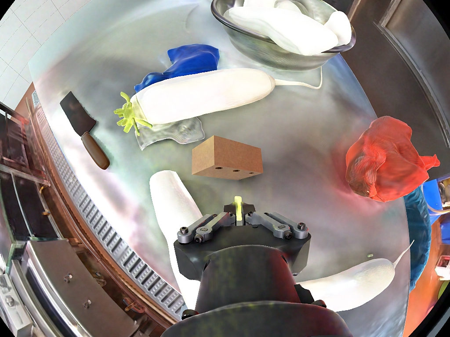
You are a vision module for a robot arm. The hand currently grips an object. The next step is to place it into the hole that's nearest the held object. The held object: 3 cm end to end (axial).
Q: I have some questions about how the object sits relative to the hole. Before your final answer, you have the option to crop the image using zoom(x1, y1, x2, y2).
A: zoom(200, 140, 300, 240)
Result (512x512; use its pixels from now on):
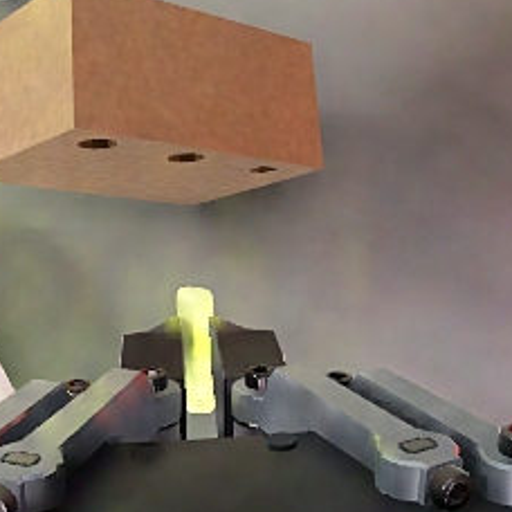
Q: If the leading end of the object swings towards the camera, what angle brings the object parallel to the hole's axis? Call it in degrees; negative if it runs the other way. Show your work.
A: If it were straight, the object would be seen about 84° from end-on
It's seen about 95° from end-on
Its back end leans 95 - 84 = 11° further from the camera, so its leading end points nearer to the camera
=> -11
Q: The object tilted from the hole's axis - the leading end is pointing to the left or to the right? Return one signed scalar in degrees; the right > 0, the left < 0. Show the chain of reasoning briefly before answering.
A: Leading end at [193, 287]
20 mm back along its center line: [195, 369]
If it were straight, that would be at [197, 371]
The difference has a component of 1.5 px to the left
At about 4.19 px/mm, that's 1.5 / 4.19 = 0.4 mm
Its back end leans asin(0.4 / 20) = 1° that way, so its leading end points to the right
=> +1
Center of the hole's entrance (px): [186, 157]
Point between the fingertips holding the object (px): [193, 324]
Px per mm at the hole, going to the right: 4.1
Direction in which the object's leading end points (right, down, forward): [-0.04, -1.00, 0.06]
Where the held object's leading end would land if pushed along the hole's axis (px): [186, 157]
